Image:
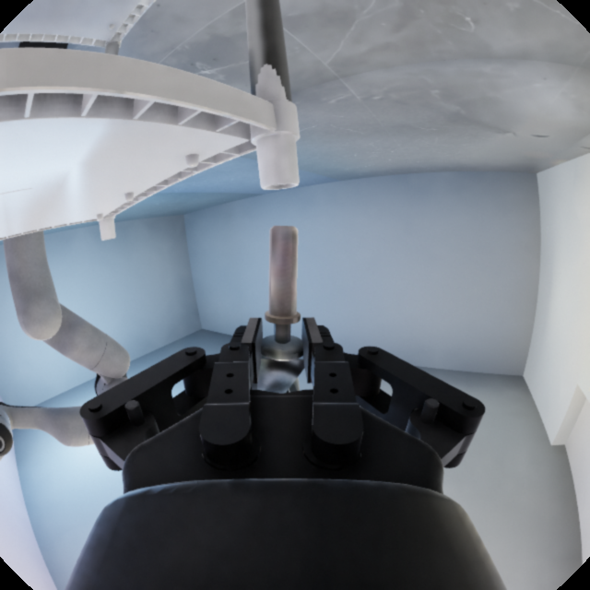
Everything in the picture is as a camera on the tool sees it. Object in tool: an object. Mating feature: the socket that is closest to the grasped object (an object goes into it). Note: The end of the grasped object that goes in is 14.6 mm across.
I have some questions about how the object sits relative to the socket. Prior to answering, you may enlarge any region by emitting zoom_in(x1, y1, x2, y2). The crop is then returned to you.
zoom_in(220, 160, 390, 330)
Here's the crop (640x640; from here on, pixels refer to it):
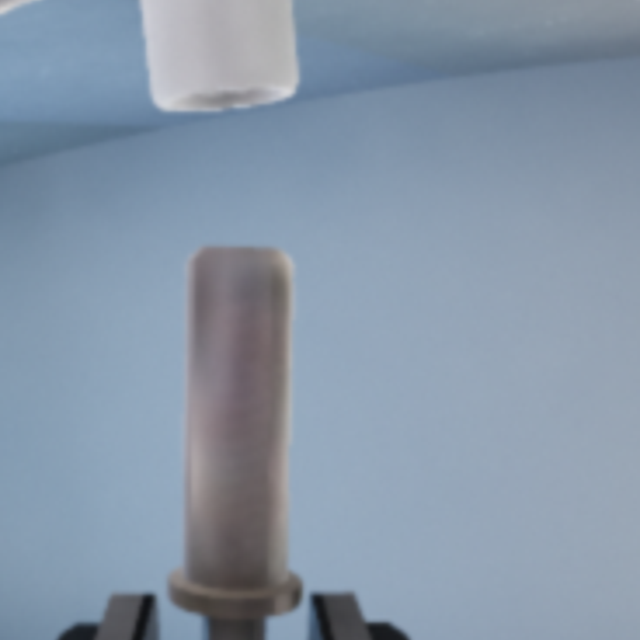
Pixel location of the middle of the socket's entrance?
(226, 98)
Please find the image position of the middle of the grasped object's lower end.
(240, 247)
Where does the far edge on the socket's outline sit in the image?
(226, 106)
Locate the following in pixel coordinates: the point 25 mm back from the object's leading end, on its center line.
(234, 429)
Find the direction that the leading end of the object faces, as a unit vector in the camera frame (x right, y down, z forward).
[0.04, -0.97, -0.23]
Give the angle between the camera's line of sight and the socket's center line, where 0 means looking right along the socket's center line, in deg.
81.1°
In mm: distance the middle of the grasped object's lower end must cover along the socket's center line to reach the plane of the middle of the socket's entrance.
21.0 mm
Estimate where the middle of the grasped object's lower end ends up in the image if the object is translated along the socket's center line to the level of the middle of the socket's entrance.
(225, 96)
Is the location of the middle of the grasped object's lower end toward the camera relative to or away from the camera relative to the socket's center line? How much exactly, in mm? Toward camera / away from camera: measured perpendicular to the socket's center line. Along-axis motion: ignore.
Hard to tell from this view: somewhere between 5.0 mm toward and 9.0 mm away. A closer look or another angle would help.
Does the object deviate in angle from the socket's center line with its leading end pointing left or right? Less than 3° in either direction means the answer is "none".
right
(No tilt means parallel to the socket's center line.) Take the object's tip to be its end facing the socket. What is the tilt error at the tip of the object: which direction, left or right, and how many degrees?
Right, 7.8°
